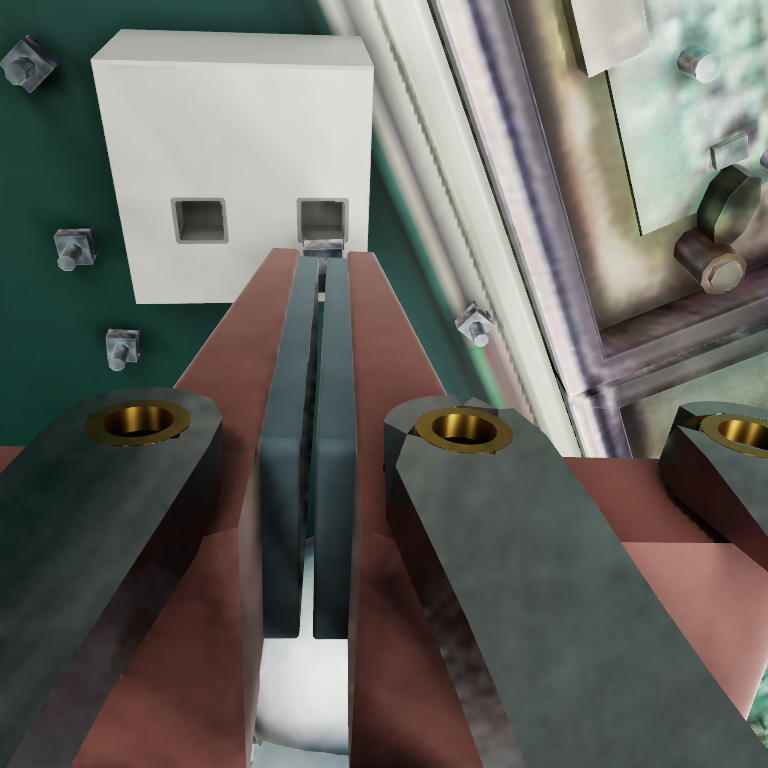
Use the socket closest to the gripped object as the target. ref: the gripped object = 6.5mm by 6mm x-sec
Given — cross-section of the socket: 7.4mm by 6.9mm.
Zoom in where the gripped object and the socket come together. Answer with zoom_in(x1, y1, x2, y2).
zoom_in(250, 160, 390, 300)
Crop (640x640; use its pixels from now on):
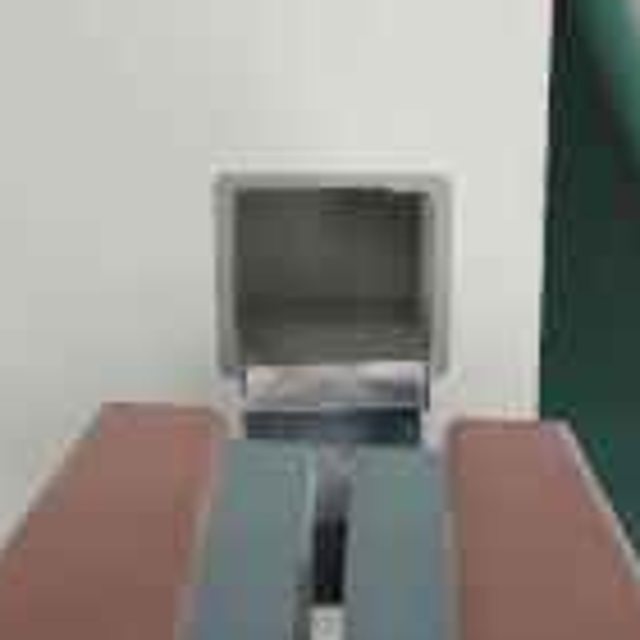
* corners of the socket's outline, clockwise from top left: (231, 189), (434, 189), (432, 364), (235, 365)
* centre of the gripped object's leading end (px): (344, 424)
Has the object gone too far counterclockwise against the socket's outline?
Yes
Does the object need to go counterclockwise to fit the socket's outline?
No
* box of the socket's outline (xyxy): [231, 189, 434, 365]
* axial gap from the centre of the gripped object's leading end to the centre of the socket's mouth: 7.6 mm
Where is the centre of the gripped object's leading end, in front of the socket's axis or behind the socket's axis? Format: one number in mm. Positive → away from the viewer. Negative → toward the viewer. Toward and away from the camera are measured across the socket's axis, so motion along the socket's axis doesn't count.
+2.2
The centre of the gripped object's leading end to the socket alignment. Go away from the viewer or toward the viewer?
toward
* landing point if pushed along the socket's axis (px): (335, 335)
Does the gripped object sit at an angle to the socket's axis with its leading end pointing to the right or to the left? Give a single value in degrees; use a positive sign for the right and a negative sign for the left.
+5
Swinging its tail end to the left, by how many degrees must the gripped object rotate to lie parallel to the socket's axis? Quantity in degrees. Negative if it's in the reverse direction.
-5
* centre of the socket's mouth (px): (333, 278)
